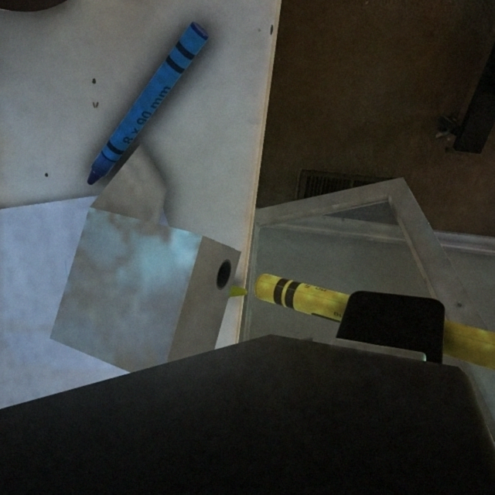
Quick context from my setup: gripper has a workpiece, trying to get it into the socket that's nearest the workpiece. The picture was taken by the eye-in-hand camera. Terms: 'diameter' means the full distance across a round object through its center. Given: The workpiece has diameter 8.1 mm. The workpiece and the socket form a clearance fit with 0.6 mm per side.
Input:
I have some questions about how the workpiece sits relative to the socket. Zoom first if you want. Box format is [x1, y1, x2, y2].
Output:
[170, 200, 370, 400]
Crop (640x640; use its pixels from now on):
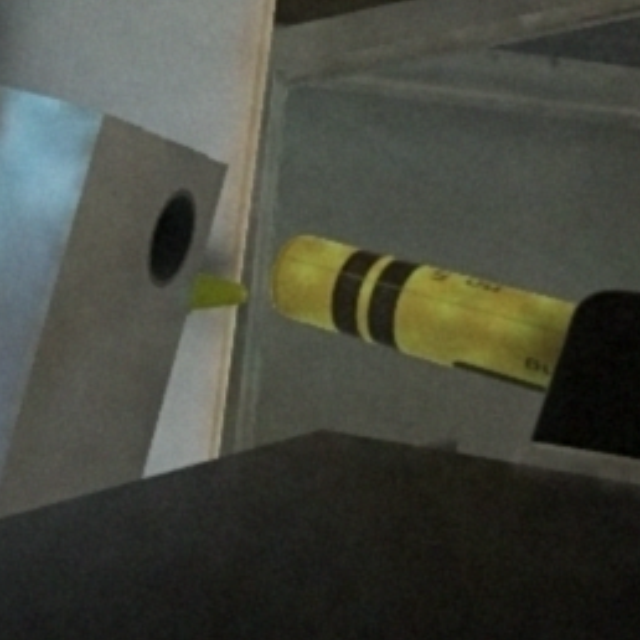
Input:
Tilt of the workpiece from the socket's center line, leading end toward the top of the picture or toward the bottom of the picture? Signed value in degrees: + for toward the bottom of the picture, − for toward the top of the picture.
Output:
0
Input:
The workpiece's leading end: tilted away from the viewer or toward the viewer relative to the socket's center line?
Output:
away
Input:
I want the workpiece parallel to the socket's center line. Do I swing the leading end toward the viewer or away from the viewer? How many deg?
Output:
toward, 13°
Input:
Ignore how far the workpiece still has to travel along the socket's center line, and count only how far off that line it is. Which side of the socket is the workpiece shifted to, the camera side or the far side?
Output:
The camera side, 4.4 mm.
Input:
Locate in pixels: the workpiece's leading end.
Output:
(292, 274)
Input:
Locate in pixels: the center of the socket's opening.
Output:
(172, 238)
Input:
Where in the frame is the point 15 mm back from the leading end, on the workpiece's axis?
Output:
(428, 312)
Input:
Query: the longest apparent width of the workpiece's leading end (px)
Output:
84 px
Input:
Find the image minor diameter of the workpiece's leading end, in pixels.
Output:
44 px
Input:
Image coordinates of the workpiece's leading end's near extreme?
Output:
(270, 268)
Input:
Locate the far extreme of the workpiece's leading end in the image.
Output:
(313, 280)
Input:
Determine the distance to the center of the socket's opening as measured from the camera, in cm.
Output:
13.9 cm
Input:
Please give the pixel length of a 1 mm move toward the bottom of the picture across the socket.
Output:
9.6
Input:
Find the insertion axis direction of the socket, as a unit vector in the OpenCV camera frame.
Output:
[-0.90, -0.22, 0.37]
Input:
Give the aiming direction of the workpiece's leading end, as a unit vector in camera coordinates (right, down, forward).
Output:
[-0.80, -0.18, 0.57]
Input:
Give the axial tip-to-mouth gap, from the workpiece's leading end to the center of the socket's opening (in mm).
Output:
15.3 mm
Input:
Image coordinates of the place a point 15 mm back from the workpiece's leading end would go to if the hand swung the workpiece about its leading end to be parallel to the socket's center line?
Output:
(440, 316)
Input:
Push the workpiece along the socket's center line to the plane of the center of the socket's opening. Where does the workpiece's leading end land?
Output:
(154, 235)
